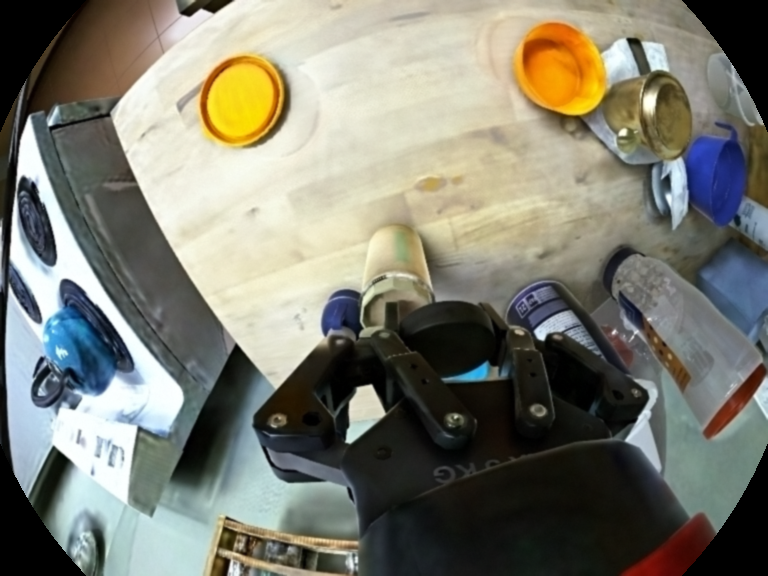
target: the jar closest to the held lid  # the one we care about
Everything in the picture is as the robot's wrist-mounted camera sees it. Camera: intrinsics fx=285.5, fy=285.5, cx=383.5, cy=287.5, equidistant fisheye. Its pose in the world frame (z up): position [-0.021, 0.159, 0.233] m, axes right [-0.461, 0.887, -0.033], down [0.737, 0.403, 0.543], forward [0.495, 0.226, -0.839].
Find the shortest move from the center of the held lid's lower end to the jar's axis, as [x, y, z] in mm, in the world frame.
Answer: [17.5, -17.9, 0.0]
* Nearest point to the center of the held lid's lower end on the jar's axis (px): (397, 343)

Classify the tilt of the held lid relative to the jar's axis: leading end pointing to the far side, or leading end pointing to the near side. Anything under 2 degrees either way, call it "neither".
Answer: Near side

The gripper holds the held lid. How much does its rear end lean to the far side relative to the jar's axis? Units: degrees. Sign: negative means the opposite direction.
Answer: +10
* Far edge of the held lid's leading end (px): (443, 359)

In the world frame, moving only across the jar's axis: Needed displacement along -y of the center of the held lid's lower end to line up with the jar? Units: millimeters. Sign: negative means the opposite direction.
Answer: +17.9

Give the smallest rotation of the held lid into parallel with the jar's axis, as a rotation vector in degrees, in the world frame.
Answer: [5, -8, 0]
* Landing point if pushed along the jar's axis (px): (439, 309)

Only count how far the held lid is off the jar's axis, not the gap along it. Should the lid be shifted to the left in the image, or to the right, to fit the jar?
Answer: It should be shifted to the left.

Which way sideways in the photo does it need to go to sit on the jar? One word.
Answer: left
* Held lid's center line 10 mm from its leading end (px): (446, 349)

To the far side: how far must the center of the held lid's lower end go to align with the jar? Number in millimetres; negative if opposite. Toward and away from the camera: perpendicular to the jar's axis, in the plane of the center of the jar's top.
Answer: +3.6

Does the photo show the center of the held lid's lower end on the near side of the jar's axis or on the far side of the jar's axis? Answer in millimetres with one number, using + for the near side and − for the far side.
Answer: +3.6
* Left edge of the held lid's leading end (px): (395, 338)
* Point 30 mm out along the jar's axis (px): (397, 356)
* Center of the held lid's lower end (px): (444, 333)
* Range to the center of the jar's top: 16.7 cm
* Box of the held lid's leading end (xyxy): [395, 299, 491, 359]

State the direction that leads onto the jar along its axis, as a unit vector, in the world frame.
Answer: [0.00, 0.00, -1.00]
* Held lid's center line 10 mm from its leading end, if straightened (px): (446, 347)
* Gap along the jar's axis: 20.8 mm
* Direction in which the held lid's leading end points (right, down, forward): [0.02, -0.68, 0.73]
